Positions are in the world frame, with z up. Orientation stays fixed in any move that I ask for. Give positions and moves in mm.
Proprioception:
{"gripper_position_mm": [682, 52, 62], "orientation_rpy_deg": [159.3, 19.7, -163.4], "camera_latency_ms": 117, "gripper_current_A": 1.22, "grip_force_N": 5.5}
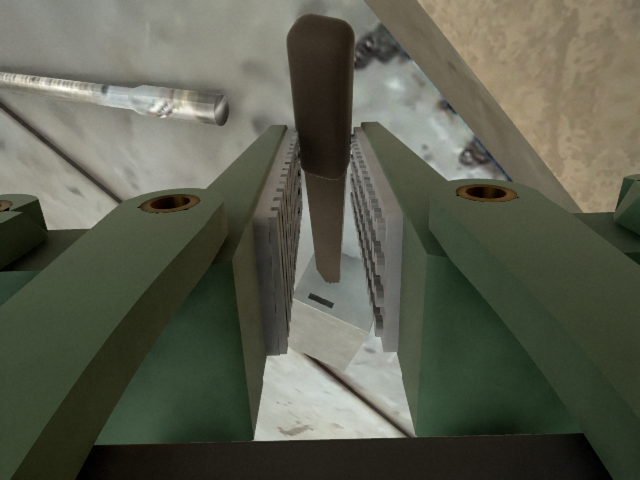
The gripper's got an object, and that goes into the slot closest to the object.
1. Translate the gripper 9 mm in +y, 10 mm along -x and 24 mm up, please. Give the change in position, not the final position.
[-10, 9, 24]
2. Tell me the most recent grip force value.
5.5 N
